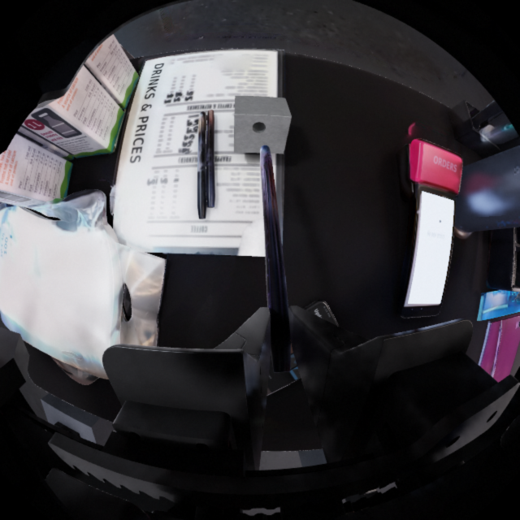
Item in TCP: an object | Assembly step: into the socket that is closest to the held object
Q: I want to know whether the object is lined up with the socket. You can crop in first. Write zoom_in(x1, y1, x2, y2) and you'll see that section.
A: zoom_in(200, 90, 300, 190)
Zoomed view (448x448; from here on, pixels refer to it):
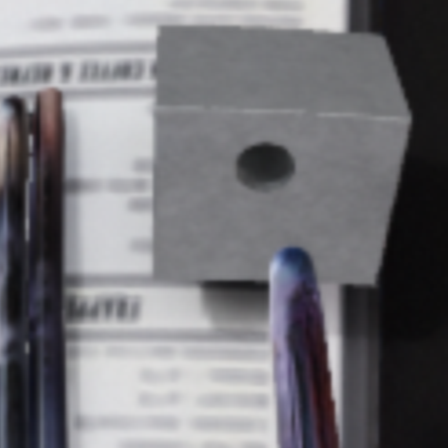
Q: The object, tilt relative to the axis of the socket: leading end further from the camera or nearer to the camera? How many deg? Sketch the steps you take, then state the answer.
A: Leading end at (291, 261)
30 mm back along its center line: (300, 357)
If it were straight, that would be at (305, 369)
The difference has a component of 12.4 px nearer to the camera
At about 4.19 px/mm, that's 12.4 / 4.19 = 3.0 mm
Its back end leans asin(3.0 / 30) = 6° that way, so its leading end points further from the camera
So: further, 6°
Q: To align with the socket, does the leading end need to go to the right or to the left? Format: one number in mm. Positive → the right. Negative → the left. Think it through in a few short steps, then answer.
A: Leading end at (291, 261), socket at (264, 167)
Gap along the axis ≈ 35.1 mm
Pushed straight in, it lands at (278, 163)
Its miss has a component of 14.1 px to the right
Scale that way ≈ 4.76 px/mm
Offset = 14.1 / 4.76 = 3.0 mm
So: -3.0
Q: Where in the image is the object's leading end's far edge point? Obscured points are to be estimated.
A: (293, 279)
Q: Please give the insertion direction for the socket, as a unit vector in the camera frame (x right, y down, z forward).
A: [-0.06, -0.91, 0.41]
